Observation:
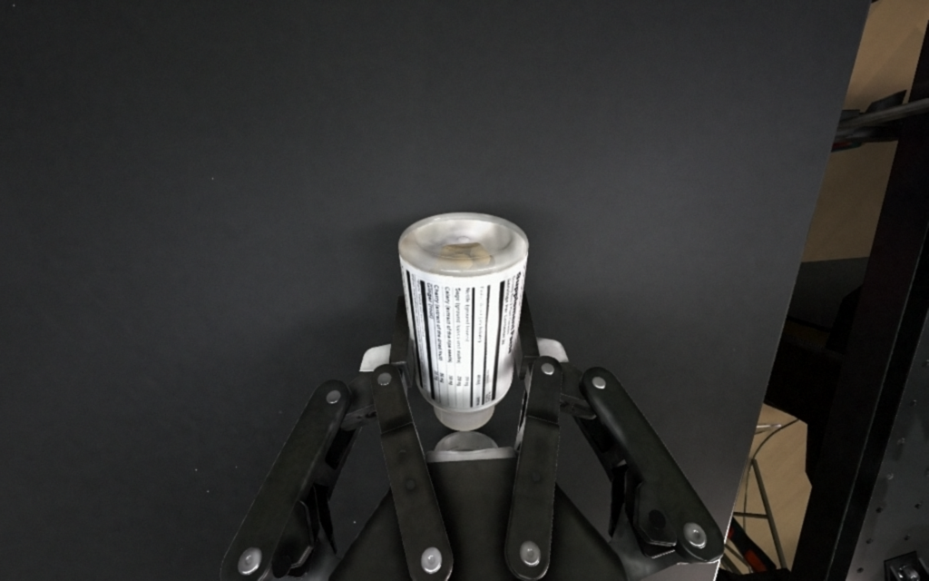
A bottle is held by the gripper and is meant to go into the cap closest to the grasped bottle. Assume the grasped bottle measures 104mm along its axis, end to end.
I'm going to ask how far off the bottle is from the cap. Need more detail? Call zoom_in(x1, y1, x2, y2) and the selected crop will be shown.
zoom_in(180, 130, 630, 580)
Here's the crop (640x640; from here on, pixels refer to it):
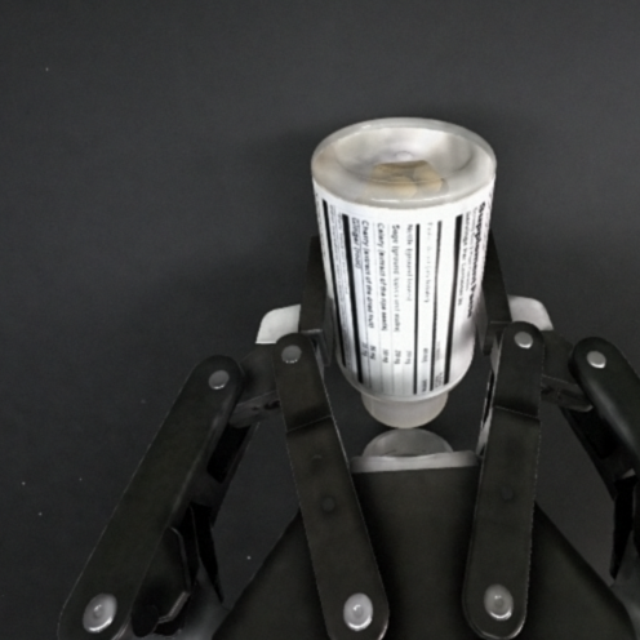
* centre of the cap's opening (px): [408, 458]
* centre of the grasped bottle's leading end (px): [404, 387]
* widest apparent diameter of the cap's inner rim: 83 px
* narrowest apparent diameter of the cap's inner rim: 60 px
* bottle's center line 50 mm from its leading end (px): [404, 296]
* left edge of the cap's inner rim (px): [367, 458]
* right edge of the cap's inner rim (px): [449, 458]
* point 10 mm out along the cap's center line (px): [408, 438]
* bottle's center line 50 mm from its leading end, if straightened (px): [404, 269]
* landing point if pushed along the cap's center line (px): [404, 464]
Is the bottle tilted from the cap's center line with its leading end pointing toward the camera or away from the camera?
away
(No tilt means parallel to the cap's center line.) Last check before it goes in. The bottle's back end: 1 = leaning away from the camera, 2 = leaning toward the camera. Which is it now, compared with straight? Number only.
2
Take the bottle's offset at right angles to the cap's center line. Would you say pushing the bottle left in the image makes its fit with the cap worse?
Yes
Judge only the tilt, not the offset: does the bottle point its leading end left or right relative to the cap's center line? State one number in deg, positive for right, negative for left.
0.0
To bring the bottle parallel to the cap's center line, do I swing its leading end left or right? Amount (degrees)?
0.0 degrees
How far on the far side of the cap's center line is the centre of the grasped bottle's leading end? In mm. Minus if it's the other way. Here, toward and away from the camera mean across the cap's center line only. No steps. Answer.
-3
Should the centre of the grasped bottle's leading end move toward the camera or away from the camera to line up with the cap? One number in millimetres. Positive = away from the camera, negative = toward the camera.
3
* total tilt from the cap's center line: 21.2 degrees
